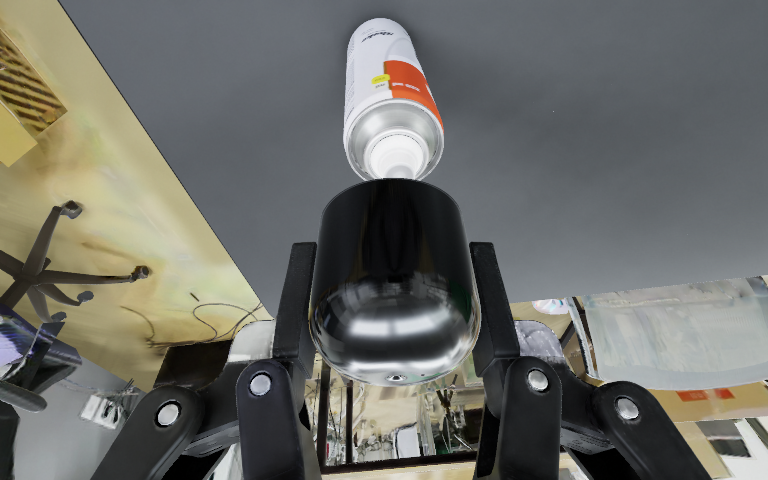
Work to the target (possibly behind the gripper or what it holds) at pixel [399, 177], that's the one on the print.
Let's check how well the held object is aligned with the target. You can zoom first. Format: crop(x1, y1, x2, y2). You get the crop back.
crop(230, 80, 520, 370)
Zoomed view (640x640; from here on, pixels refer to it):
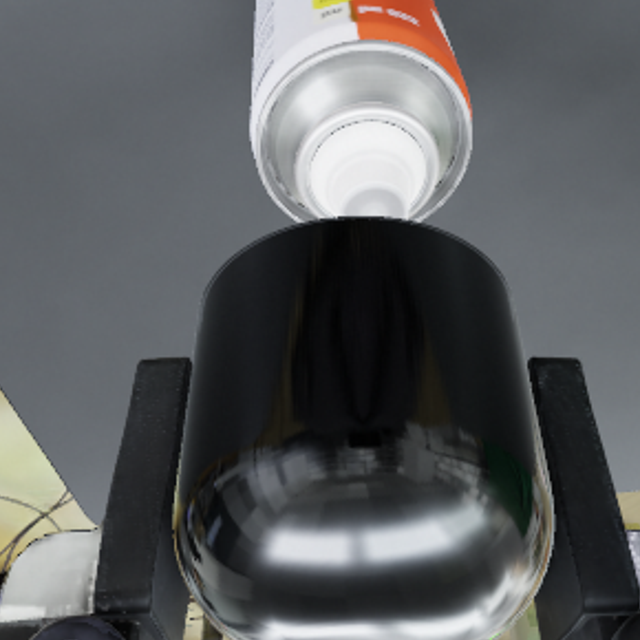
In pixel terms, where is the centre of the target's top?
(374, 214)
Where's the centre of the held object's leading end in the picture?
(356, 332)
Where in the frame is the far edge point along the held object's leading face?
(370, 415)
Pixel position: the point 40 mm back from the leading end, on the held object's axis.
(363, 562)
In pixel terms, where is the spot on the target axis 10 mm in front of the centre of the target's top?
(378, 244)
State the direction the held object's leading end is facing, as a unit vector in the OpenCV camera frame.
[-0.01, -0.80, 0.60]
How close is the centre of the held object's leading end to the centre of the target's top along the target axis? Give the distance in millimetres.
38 mm
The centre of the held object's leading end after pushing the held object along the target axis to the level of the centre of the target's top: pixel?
(342, 202)
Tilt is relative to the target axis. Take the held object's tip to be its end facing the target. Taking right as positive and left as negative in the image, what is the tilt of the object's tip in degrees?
4°
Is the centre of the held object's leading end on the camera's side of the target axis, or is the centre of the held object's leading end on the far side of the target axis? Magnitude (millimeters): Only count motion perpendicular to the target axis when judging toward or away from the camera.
Camera's side, 4 mm
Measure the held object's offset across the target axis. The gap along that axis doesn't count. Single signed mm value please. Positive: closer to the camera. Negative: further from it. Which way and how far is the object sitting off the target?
4
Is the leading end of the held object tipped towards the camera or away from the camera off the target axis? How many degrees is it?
Towards, 6°
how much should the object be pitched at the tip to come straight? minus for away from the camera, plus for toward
-6°
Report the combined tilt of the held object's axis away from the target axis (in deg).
7°
